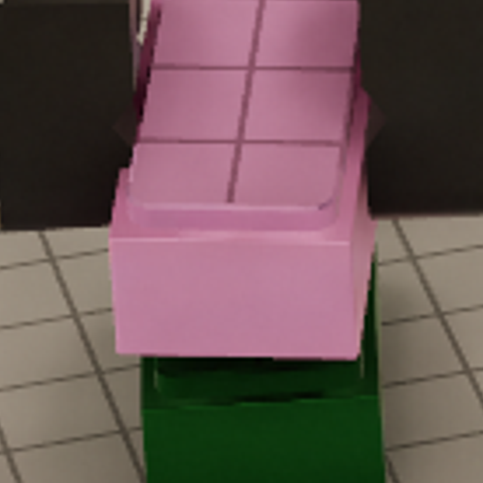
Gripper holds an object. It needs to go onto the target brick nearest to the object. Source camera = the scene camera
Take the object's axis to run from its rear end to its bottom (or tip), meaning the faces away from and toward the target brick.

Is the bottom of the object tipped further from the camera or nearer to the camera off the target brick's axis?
Further

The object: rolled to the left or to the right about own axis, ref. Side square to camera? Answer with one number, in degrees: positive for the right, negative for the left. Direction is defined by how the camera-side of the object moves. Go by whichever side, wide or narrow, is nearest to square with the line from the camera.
-8

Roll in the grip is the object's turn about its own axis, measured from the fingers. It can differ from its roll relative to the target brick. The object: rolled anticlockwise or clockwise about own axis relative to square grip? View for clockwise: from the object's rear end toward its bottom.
Clockwise

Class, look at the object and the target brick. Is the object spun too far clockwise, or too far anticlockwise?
clockwise

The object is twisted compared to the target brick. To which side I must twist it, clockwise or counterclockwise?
Counterclockwise

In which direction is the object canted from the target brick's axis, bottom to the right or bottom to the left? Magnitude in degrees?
0 degrees

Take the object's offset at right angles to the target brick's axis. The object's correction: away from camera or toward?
Away from the camera.

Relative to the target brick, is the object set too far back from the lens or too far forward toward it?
Too far forward toward the lens, 3 mm.

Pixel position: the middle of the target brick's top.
(256, 253)

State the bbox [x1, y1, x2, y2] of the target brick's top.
[150, 137, 364, 375]

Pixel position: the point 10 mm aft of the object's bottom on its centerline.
(252, 87)

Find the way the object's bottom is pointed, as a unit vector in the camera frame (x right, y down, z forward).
[0.01, 0.78, 0.63]

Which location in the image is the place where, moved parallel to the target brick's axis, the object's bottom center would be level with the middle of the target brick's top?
(265, 274)

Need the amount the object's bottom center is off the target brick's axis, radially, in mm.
3 mm
